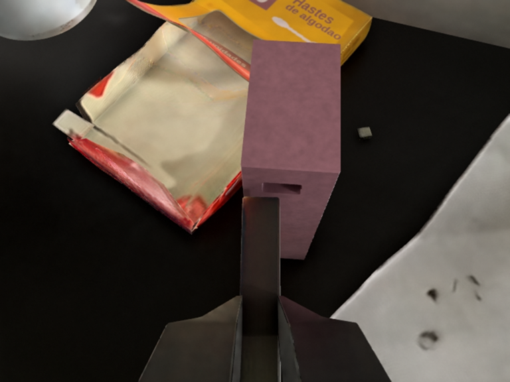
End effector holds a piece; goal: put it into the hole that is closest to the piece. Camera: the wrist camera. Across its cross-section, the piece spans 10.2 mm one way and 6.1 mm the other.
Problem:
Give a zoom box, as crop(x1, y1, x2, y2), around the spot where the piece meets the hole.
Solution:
crop(160, 130, 360, 330)
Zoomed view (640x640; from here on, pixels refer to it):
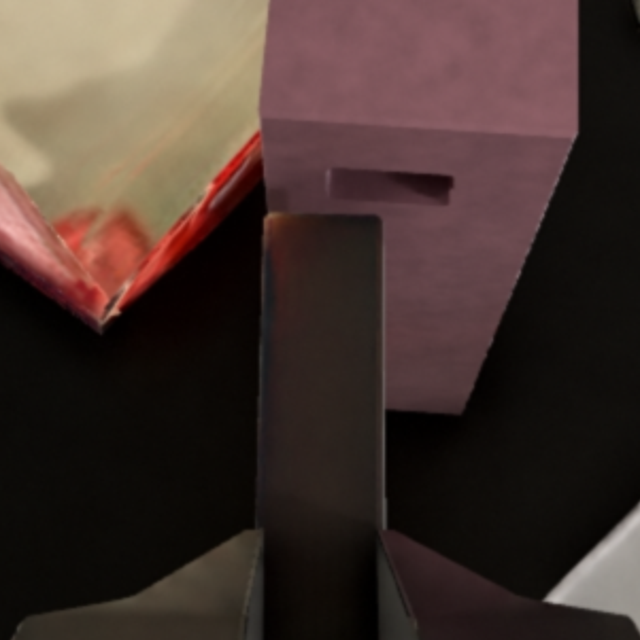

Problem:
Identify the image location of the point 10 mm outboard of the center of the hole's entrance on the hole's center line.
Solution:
(384, 295)

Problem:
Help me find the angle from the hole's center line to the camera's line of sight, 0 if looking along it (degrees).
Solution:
67°

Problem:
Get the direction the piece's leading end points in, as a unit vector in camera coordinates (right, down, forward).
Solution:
[0.02, -0.94, 0.33]

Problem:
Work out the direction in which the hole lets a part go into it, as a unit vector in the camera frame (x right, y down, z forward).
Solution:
[0.08, -0.92, 0.38]

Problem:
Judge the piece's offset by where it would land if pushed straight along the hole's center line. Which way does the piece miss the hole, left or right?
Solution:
left

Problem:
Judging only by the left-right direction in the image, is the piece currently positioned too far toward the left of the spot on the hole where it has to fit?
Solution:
Yes

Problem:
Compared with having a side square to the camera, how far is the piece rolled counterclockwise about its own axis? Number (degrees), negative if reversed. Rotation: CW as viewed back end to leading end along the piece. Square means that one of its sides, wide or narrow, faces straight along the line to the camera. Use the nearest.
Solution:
-1

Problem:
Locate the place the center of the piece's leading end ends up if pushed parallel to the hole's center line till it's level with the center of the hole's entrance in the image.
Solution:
(326, 182)

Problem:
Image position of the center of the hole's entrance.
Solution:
(390, 187)

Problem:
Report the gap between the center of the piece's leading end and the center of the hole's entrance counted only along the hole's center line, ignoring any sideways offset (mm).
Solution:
4 mm

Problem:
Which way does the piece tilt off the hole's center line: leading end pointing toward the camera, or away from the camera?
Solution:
toward

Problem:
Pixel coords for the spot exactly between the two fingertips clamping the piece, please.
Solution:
(318, 555)

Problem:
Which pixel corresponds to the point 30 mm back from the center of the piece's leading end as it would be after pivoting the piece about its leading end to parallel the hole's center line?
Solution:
(295, 578)

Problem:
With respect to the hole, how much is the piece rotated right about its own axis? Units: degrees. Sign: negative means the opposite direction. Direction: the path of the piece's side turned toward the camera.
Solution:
+1

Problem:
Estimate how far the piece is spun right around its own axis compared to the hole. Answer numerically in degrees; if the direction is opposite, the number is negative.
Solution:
+1

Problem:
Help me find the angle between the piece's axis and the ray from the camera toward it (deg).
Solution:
72°

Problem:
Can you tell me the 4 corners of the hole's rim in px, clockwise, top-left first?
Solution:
(327, 167), (457, 175), (450, 206), (326, 198)

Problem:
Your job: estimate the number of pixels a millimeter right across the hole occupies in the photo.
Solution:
11.5

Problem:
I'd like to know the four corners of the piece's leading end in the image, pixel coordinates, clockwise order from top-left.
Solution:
(263, 209), (384, 211), (380, 233), (265, 231)
